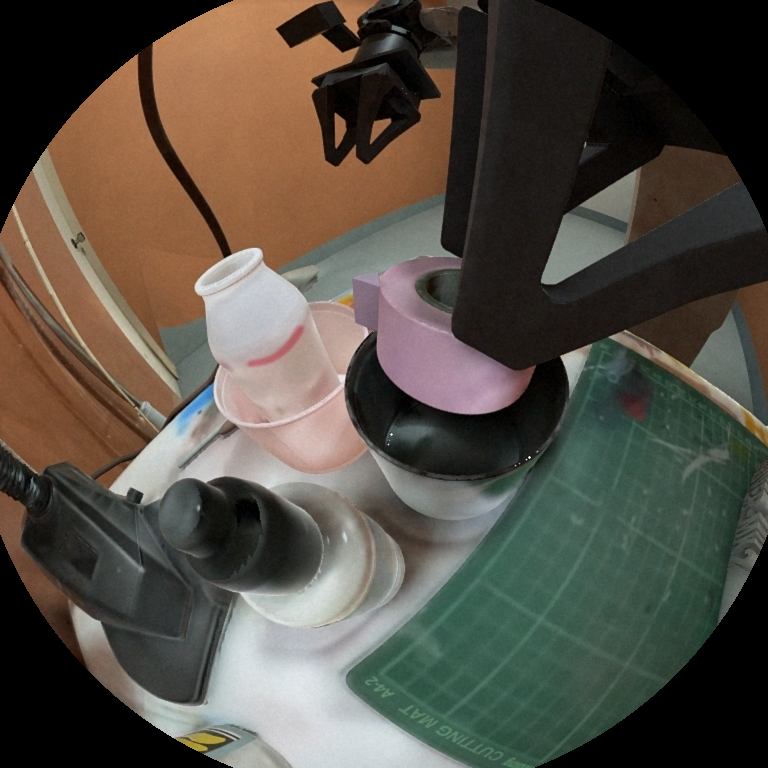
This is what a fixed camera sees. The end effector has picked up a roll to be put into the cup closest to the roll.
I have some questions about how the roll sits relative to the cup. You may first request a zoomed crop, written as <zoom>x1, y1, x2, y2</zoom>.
<zoom>250, 230, 610, 590</zoom>
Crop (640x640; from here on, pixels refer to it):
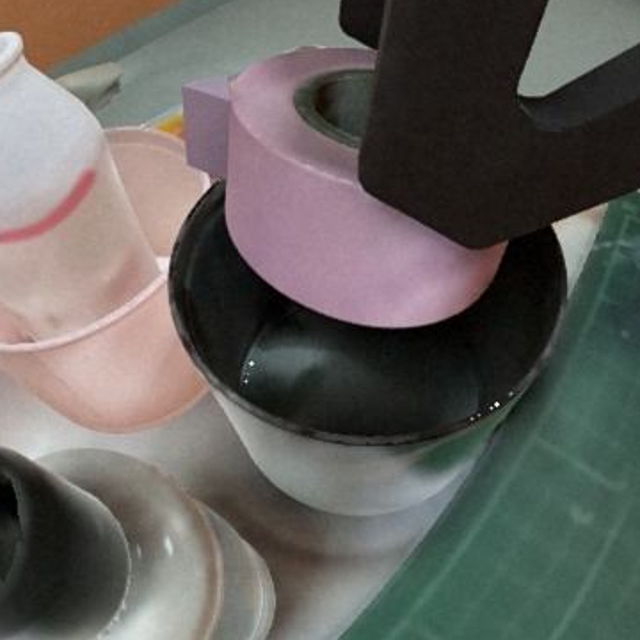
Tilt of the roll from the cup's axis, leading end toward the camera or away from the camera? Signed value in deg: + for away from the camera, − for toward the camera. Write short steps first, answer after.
Leading end at (367, 217)
10 mm back along its center line: (379, 160)
If it were straight, that would be at (367, 165)
The difference has a component of 6.2 px away from the camera
At about 4.59 px/mm, that's 6.2 / 4.59 = 1.4 mm
Its back end leans asin(1.4 / 10) = 8° that way, so its leading end points toward the camera
Answer: -8
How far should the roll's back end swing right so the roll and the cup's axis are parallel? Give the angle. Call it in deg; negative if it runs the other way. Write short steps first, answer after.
Leading end at (367, 217)
10 mm back along its center line: (379, 160)
If it were straight, that would be at (367, 165)
The difference has a component of 12.5 px right
At about 7.33 px/mm, that's 12.5 / 7.33 = 1.7 mm
Its back end leans asin(1.7 / 10) = 10° that way, so its leading end points left
Answer: -10
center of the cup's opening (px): (368, 244)
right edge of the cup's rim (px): (557, 251)
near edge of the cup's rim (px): (359, 436)
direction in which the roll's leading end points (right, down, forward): [-0.01, 0.71, 0.70]
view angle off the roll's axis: 54°
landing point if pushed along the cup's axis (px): (367, 245)
